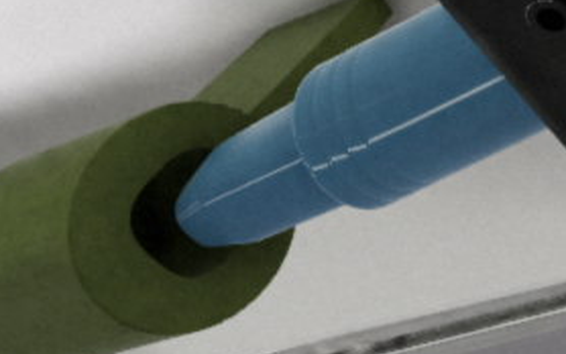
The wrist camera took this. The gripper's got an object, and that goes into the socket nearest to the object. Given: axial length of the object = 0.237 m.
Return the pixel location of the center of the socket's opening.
(197, 210)

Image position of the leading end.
(209, 206)

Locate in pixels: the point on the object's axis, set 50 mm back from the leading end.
(412, 106)

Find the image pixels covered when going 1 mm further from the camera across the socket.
5.0

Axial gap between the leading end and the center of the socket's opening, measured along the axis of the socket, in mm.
4 mm

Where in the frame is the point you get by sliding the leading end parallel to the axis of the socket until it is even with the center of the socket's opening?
(197, 210)

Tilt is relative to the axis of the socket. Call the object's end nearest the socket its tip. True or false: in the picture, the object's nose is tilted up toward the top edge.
False

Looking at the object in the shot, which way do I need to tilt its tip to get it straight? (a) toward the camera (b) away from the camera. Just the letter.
b

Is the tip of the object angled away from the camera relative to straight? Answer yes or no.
no
